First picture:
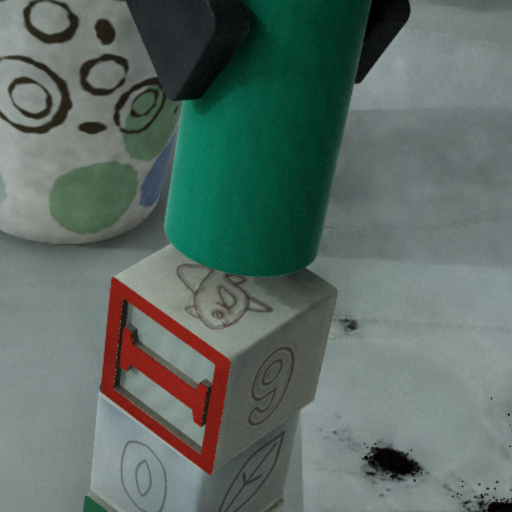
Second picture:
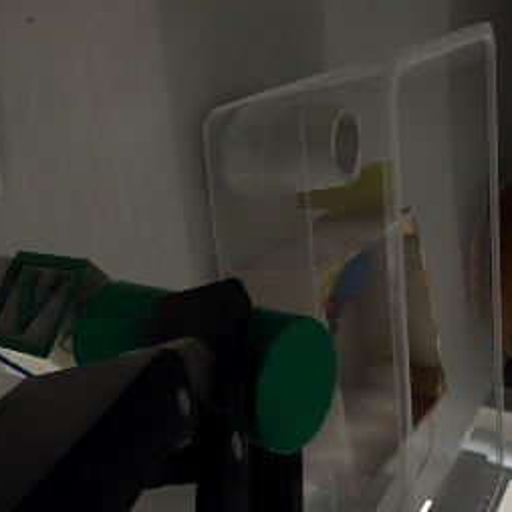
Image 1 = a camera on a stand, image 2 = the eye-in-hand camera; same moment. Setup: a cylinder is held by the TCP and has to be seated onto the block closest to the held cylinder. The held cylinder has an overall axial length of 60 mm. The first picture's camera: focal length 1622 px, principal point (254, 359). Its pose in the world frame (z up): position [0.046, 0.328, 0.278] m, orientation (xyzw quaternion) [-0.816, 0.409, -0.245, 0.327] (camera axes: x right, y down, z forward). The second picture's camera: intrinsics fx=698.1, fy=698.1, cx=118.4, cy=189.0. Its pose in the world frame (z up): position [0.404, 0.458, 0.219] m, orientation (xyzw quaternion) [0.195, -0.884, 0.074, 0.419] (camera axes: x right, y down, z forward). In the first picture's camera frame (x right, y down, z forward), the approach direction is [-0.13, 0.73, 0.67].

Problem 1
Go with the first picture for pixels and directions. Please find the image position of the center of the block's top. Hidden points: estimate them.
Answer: (226, 282)

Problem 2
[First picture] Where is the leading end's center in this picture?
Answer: (241, 238)

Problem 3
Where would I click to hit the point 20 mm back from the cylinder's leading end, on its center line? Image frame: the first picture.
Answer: (257, 138)

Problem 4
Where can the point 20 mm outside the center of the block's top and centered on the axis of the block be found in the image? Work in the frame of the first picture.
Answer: (239, 194)

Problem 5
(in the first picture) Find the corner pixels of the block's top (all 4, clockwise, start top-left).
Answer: (110, 274), (222, 211), (339, 289), (230, 360)

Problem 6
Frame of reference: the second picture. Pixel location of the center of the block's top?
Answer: (99, 330)

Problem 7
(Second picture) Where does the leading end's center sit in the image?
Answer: (113, 332)

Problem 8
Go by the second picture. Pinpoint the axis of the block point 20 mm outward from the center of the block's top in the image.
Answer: (155, 342)

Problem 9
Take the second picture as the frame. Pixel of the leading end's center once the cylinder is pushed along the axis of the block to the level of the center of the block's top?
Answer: (91, 327)

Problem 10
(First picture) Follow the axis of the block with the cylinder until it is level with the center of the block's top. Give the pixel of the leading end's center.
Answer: (235, 272)

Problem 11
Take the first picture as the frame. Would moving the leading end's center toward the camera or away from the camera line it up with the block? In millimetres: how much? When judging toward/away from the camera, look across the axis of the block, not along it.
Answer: 3.2 mm toward

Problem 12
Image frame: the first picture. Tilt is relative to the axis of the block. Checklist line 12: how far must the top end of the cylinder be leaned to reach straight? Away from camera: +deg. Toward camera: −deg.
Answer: -10°

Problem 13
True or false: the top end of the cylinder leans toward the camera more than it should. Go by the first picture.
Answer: False

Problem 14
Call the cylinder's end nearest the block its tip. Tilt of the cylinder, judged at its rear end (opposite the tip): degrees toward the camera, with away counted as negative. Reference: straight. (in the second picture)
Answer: 10°

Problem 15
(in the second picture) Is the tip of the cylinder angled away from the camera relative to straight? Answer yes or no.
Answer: yes

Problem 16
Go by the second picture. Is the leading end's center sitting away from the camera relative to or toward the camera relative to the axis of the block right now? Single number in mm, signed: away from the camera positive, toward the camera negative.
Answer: -3.6

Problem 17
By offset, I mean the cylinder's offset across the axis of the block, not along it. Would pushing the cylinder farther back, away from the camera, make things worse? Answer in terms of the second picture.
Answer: No

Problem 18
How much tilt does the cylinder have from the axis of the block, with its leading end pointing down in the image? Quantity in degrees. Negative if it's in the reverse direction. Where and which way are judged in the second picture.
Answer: -3

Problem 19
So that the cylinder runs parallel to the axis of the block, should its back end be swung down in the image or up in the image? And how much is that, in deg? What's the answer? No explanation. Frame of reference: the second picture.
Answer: 3 degrees up
